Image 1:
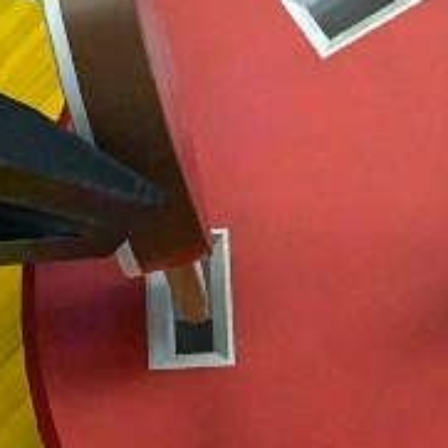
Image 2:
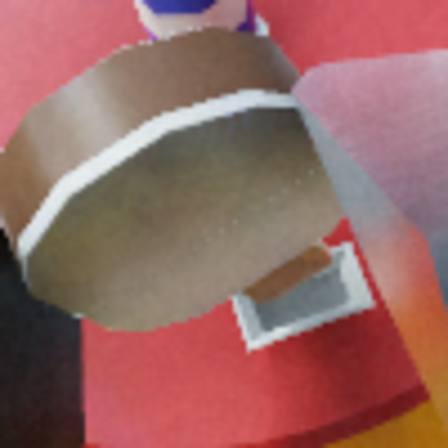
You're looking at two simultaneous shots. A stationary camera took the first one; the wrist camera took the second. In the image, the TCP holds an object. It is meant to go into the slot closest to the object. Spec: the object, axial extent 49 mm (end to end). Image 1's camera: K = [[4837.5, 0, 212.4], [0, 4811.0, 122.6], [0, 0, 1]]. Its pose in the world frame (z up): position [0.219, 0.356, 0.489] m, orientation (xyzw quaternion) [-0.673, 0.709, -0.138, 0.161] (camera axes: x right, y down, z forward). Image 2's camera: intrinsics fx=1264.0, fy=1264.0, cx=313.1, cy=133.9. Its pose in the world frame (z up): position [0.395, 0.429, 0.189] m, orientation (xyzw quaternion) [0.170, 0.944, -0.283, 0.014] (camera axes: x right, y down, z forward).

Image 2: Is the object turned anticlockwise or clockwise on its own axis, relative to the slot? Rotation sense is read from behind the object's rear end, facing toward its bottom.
Anticlockwise
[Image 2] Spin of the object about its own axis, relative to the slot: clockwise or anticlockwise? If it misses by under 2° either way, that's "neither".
Anticlockwise
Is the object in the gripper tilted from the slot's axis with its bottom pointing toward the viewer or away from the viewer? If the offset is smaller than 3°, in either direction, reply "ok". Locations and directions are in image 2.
Away
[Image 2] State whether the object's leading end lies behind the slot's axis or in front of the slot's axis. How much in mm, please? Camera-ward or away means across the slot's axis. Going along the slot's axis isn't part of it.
0.6 mm behind
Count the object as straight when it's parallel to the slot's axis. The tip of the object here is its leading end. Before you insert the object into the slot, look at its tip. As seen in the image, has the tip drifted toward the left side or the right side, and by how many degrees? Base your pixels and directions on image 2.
The right side, 12 degrees
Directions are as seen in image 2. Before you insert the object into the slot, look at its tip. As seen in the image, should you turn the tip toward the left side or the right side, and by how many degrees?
The left side, 12 degrees
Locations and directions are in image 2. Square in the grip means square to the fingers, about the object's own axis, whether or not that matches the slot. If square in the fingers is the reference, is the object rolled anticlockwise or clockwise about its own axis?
Anticlockwise
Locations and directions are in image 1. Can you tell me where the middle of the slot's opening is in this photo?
(188, 298)
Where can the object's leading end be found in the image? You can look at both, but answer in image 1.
(193, 292)
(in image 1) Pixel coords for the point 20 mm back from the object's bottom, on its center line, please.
(150, 168)
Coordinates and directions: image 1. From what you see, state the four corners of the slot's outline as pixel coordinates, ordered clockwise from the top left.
(155, 242), (217, 239), (222, 355), (160, 358)
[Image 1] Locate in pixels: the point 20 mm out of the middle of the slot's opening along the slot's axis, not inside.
(178, 215)
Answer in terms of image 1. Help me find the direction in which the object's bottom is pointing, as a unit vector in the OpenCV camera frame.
[0.19, 0.59, 0.78]
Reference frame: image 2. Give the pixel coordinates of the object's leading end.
(299, 278)
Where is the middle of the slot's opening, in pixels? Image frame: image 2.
(300, 295)
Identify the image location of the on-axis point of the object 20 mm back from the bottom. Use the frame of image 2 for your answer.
(234, 228)
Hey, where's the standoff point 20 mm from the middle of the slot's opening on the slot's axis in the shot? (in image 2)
(271, 204)
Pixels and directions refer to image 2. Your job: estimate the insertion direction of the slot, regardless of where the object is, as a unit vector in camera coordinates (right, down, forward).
[0.12, 0.53, 0.84]
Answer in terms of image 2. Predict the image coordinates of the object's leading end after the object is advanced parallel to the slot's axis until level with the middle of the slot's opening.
(303, 289)
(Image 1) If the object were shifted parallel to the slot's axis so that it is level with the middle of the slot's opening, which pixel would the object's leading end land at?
(194, 303)
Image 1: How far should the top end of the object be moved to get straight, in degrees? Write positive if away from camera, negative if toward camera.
-14°
